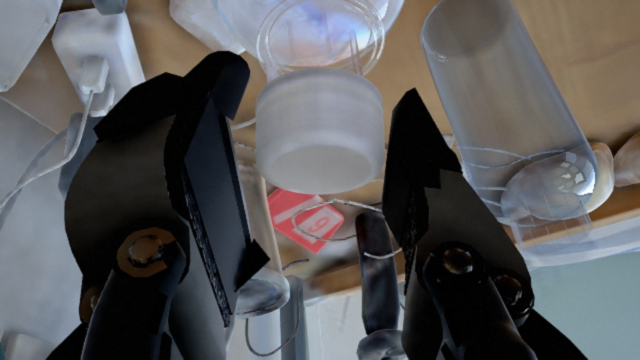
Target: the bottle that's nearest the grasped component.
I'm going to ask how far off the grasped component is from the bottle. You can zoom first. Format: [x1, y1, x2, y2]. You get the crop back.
[210, 0, 420, 210]
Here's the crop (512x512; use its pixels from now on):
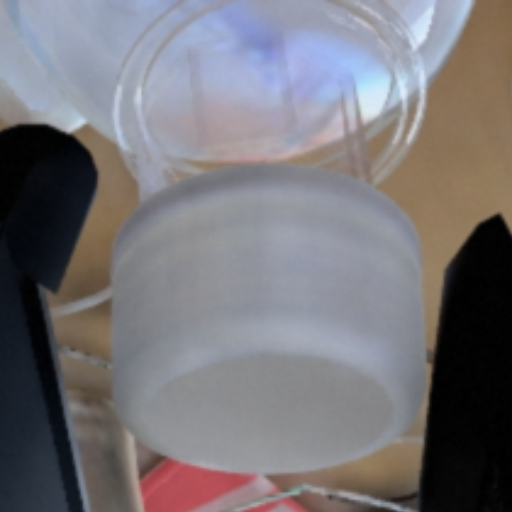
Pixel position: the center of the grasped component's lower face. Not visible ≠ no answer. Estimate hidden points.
(266, 257)
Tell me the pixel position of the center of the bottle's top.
(259, 216)
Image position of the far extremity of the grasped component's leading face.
(277, 334)
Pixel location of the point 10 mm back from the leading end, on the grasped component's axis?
(268, 346)
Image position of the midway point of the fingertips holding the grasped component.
(266, 291)
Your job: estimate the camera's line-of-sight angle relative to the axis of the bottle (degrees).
45
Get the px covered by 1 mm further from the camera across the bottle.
7.2
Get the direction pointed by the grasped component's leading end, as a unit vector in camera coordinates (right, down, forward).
[-0.02, -0.90, 0.44]
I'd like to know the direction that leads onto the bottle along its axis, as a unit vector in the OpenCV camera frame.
[-0.09, -0.81, 0.58]
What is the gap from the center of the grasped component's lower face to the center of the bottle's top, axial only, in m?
0.0058
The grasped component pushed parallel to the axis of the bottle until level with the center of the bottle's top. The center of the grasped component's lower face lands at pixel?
(260, 215)
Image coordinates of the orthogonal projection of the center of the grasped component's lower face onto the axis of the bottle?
(265, 257)
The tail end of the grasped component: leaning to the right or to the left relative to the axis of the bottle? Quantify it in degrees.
5° left
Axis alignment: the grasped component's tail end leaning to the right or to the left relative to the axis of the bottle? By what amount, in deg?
5° left
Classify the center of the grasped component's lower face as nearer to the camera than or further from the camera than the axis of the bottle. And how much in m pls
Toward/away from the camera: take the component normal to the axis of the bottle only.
0.0001 m nearer
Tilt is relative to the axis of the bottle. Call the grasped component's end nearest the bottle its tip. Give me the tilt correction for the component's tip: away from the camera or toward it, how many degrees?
Away from the camera, 10°
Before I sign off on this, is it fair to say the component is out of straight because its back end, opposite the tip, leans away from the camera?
Yes
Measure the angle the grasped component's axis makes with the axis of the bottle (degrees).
11
